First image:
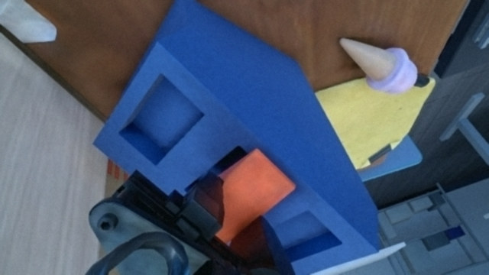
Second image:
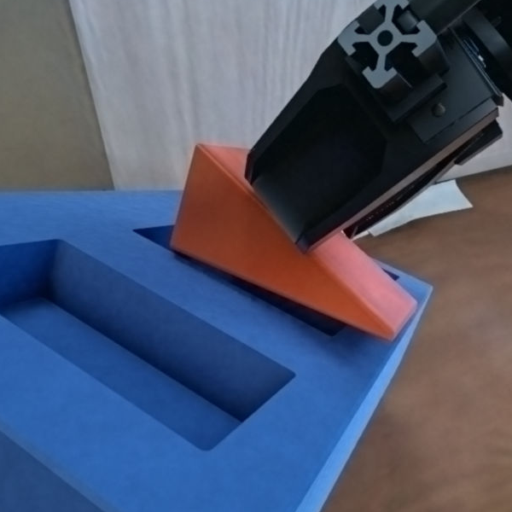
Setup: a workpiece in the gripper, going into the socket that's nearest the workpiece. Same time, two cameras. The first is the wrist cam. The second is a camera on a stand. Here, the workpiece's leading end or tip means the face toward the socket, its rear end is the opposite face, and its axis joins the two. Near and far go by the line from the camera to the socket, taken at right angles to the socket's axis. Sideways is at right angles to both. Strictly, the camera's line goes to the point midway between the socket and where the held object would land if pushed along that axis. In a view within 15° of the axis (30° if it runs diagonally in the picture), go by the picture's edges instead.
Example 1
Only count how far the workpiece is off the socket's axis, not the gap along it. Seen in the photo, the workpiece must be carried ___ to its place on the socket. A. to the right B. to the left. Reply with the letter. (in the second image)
B
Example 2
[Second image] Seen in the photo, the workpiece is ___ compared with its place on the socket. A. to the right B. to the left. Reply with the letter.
A
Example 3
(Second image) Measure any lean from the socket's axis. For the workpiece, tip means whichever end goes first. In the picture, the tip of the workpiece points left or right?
right
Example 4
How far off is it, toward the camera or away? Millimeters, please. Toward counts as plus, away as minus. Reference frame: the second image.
+8 mm
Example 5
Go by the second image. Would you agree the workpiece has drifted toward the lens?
Yes
